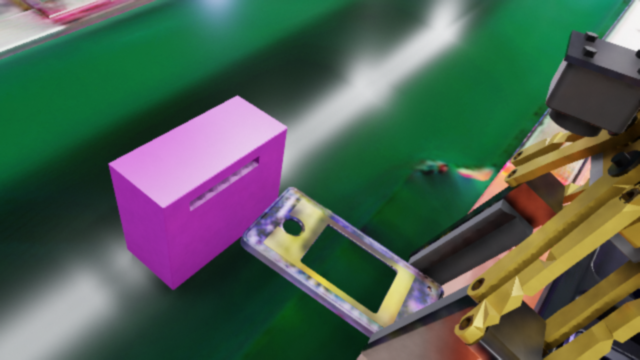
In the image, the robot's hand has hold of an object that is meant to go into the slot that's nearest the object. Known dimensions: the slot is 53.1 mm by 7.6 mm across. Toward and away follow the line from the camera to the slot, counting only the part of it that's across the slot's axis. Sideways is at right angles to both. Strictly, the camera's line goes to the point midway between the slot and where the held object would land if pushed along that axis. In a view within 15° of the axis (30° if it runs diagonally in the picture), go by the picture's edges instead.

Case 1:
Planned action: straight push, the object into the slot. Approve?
Not yet. Swing the object's rear end 12° closer to the camera, pivoting on its leading end. Twist it 7° counterclockwise, as seen from its rear end. Then slide it straight in.

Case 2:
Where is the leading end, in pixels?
(265, 211)

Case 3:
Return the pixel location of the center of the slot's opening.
(226, 182)

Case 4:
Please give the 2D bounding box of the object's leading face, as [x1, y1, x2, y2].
[237, 184, 290, 242]

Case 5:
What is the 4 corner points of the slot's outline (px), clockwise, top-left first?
(189, 202), (259, 155), (258, 164), (190, 211)

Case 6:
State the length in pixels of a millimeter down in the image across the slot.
1.8

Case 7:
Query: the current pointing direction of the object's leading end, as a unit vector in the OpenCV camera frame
[-0.83, -0.54, 0.14]

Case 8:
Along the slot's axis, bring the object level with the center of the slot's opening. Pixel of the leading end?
(226, 182)
